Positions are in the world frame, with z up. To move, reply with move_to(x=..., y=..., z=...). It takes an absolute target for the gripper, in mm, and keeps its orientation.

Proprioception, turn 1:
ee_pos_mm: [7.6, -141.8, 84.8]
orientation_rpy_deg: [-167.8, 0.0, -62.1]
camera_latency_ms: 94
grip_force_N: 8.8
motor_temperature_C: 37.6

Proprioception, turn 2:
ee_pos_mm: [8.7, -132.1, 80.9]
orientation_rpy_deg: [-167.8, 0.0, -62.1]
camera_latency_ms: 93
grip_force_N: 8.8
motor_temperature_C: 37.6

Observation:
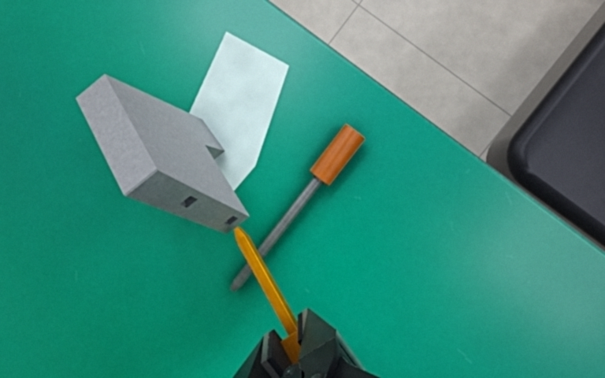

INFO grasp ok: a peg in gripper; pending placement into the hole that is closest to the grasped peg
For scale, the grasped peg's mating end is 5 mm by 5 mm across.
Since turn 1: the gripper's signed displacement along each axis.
[1.1, 9.7, -3.9]
